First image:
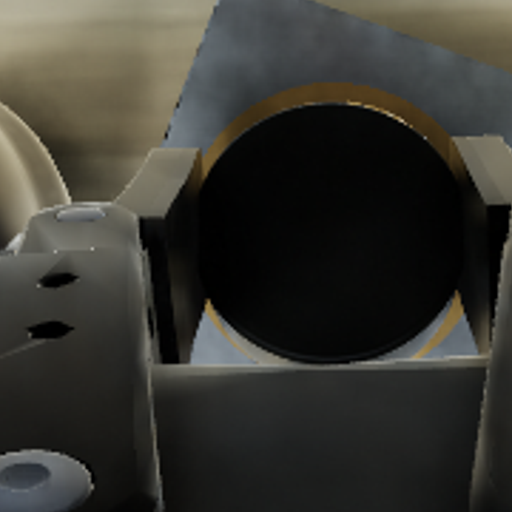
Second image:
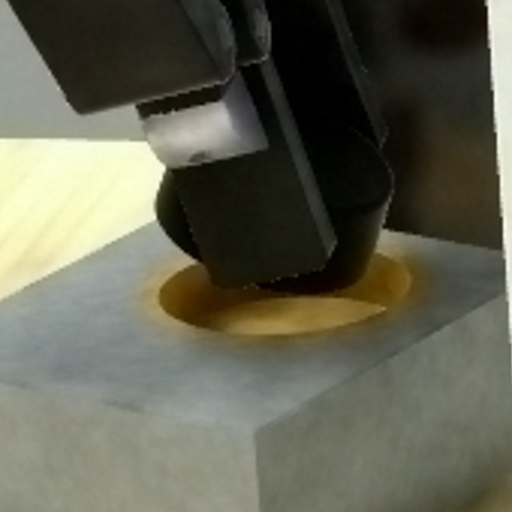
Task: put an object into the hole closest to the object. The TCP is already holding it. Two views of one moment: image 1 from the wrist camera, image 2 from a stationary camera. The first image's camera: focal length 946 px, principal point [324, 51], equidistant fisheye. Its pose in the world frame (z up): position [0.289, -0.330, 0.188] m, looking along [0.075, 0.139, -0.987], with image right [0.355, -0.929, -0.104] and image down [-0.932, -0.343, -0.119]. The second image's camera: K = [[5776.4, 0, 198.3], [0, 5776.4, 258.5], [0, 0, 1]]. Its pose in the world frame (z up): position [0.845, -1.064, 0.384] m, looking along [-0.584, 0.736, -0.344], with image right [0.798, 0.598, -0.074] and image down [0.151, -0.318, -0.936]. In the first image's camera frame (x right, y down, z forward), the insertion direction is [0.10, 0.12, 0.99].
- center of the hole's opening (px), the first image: [332, 235]
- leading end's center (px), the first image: [331, 259]
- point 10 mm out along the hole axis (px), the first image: [326, 240]
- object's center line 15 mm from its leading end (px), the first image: [329, 229]
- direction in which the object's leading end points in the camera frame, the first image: [0.03, 0.48, 0.88]
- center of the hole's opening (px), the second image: [284, 288]
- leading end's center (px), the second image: [262, 232]
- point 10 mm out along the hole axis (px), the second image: [280, 234]
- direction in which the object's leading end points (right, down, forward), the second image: [-0.26, 0.83, 0.49]
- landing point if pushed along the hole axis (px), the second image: [266, 289]
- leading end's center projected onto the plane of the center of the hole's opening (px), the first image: [337, 252]
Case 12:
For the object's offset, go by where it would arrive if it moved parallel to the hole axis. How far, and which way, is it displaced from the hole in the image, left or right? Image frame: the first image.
0.9 mm right
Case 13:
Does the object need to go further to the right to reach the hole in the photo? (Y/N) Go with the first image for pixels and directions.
N
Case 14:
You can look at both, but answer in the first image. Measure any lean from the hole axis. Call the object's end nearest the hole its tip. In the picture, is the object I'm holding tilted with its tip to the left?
Yes
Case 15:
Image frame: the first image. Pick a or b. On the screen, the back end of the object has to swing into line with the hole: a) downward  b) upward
a
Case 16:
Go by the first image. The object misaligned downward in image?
Yes
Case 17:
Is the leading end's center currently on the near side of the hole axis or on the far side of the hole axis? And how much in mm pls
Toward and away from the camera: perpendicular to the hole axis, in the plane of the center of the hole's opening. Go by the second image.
0.0 mm
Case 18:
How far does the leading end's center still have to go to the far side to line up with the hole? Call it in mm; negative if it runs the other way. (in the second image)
0.0
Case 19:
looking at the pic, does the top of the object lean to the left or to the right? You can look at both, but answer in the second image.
right
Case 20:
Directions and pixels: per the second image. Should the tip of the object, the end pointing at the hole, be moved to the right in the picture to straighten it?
Yes
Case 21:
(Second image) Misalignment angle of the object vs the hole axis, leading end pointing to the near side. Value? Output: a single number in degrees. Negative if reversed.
-11
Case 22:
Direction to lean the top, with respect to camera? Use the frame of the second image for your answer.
Away from the camera.
